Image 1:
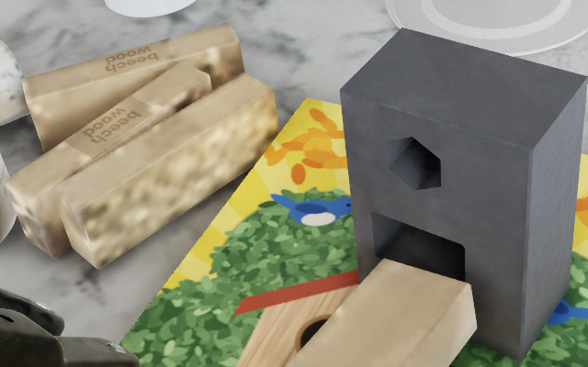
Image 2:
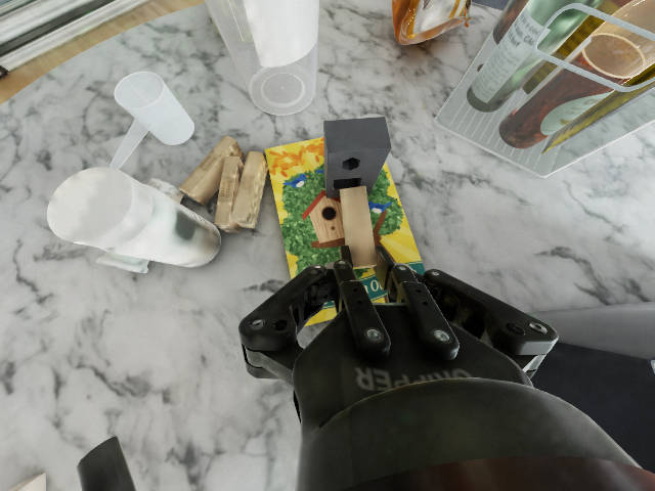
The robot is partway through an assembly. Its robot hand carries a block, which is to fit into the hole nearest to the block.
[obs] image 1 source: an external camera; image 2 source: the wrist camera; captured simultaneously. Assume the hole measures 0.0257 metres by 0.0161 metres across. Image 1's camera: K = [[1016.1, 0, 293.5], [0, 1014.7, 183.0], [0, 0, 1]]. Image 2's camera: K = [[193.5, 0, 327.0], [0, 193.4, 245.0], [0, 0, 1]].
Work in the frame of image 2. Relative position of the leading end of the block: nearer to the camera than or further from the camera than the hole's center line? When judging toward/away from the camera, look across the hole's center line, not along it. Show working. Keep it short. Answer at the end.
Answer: Image 2: leading end at (352, 191), hole at (347, 183)
Image 1: leading end at (430, 291), hole at (417, 251)
Let g be the gap along the axis, d the offset away from image 2's camera, and s the offset to the right in image 2
s ≈ 4.0 mm
In image 2 it looks 8.0 mm out along the axis: 0.86 g + 0.51 d - 0.01 s = 8.0
In image 1 it looks 8.5 mm across the axis (right is positive): 0.63 d + 0.78 s = 8.5
Solving: g = 4.3 mm, d = 8.5 mm
Final answer: Further
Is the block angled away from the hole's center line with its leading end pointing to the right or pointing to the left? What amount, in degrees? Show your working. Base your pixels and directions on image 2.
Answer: Leading end at (352, 191)
50 mm back along its center line: (359, 240)
If it were straight, that would be at (359, 240)
The difference has a component of 0.4 px to the left
At about 1.12 px/mm, that's 0.4 / 1.12 = 0.4 mm
Its back end leans asin(0.4 / 50) = 0° that way
Final answer: 0 degrees
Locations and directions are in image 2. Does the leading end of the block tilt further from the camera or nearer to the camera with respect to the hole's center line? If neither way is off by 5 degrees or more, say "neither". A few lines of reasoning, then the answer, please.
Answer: If it were straight, the block would be seen about 62° from end-on
It's seen about 61° from end-on
Its back end leans 62 - 61 = 1° nearer to the camera, so its leading end points further from the camera
Final answer: neither
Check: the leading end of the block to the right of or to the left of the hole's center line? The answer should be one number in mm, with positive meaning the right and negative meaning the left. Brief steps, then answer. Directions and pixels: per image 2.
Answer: Leading end at (352, 191), hole at (347, 183)
Gap along the axis ≈ 4.3 mm
Pushed straight in, it lands at (351, 187)
Its miss has a component of 4.3 px to the right
Scale that way ≈ 1.06 px/mm
Offset = 4.3 / 1.06 = 4.1 mm
Final answer: 4.1
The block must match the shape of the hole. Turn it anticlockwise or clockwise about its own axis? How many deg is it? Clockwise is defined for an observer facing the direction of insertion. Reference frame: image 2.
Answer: Clockwise, 8 degrees
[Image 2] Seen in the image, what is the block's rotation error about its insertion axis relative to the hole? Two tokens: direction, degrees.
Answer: anticlockwise 8
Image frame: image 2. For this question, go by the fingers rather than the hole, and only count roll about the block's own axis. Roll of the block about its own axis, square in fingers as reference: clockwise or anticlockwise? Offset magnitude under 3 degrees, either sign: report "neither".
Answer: Anticlockwise
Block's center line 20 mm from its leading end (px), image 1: (387, 346)
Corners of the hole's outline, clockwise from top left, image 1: (370, 210), (465, 245), (465, 292), (374, 256)
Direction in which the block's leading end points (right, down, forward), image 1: [0.58, -0.57, 0.58]
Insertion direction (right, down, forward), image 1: [0.57, -0.59, 0.57]
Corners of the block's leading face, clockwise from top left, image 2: (339, 189), (365, 185), (364, 193), (340, 196)
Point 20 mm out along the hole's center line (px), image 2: (349, 203)
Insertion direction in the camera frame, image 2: [-0.10, -0.97, 0.23]
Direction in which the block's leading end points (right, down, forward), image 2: [-0.09, -0.96, 0.26]
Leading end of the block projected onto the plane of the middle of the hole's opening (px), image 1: (439, 280)
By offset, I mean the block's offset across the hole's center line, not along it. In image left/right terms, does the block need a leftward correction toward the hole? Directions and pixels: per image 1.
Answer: Yes
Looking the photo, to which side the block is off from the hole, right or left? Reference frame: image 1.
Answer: Right
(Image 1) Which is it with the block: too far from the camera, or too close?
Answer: Too far from the camera, 4.3 mm.
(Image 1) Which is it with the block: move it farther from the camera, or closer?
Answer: Move it closer to the camera, 4.3 mm.
